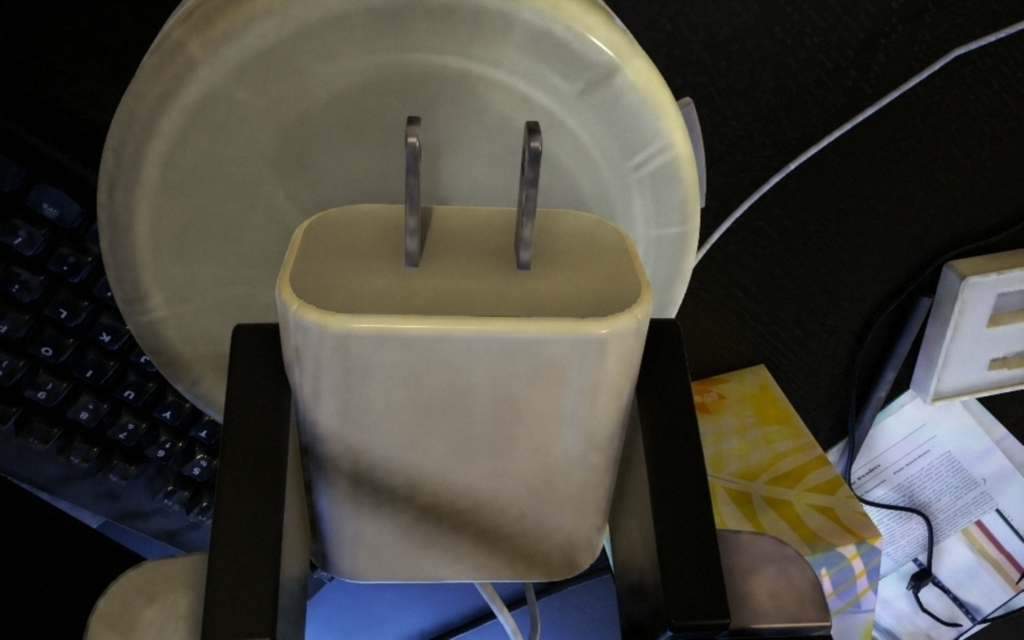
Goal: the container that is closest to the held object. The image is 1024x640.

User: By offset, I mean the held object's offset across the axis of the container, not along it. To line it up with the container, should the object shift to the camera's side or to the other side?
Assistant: the other side
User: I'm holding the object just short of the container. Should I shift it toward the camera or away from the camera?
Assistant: I should shift it away from the camera.
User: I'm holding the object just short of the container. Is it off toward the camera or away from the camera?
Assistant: It's off toward the camera.
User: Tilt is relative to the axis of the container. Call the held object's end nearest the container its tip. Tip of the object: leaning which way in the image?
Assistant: Right
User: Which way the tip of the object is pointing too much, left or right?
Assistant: It points too much to the right.
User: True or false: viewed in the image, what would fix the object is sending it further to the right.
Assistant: False
